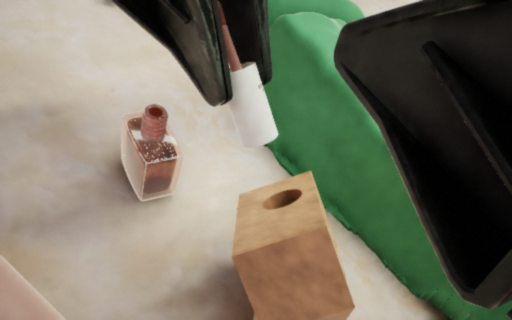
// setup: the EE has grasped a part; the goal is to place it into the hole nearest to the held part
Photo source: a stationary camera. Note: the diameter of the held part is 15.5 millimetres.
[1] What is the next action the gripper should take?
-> Swing the part's rear end 3° farther from the camera, pivoting on its leading end. Shift the part 5.2 mm closer to the camera. Then slide it straight in.
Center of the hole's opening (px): [281, 199]
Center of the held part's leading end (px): [260, 141]
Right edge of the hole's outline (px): [301, 191]
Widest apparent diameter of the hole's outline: 42 px
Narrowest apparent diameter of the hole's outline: 15 px
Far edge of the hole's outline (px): [279, 192]
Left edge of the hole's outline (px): [261, 206]
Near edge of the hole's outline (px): [284, 206]
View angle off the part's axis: 73°
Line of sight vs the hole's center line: 70°
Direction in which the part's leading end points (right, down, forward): [0.31, 0.90, 0.31]
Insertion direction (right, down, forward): [0.34, 0.90, 0.27]
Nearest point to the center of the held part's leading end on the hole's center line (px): [261, 144]
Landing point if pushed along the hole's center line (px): [280, 195]
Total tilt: 3°
